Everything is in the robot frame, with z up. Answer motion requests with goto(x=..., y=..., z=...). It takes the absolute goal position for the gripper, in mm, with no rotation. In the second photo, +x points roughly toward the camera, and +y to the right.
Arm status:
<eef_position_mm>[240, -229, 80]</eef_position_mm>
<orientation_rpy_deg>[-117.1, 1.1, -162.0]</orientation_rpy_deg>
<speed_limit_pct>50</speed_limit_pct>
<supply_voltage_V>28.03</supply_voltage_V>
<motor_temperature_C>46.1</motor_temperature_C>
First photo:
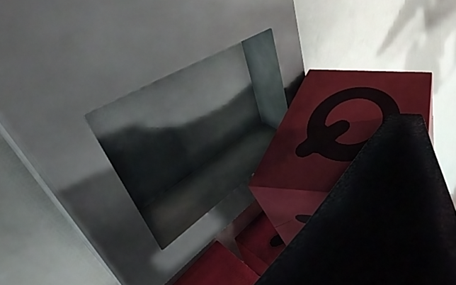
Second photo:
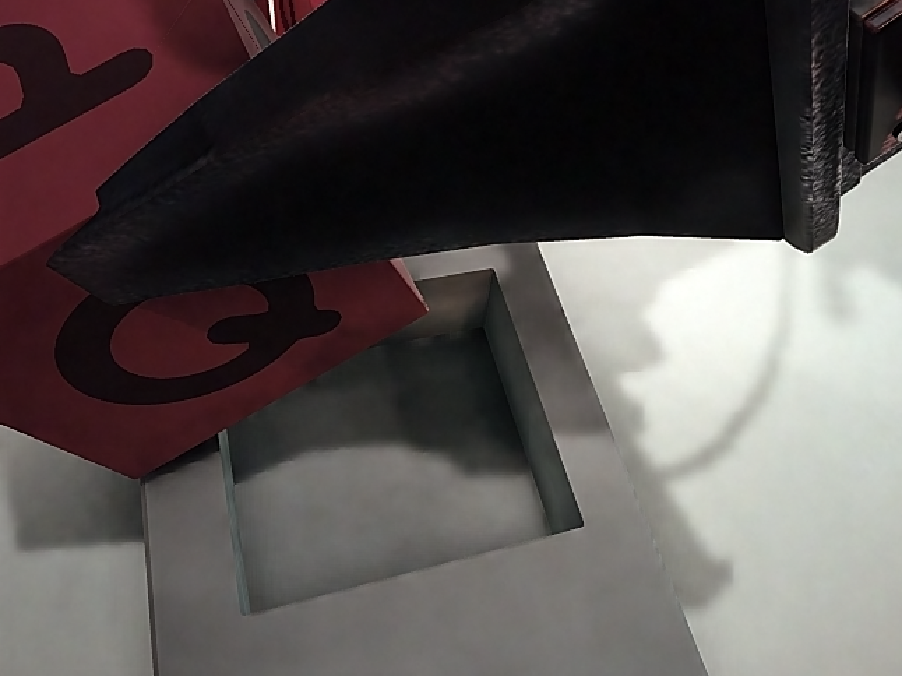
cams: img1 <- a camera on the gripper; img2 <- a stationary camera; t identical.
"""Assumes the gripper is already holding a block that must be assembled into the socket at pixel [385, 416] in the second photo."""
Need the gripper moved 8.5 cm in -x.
goto(x=155, y=-229, z=80)

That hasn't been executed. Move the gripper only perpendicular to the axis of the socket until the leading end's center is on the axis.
goto(x=262, y=-207, z=80)
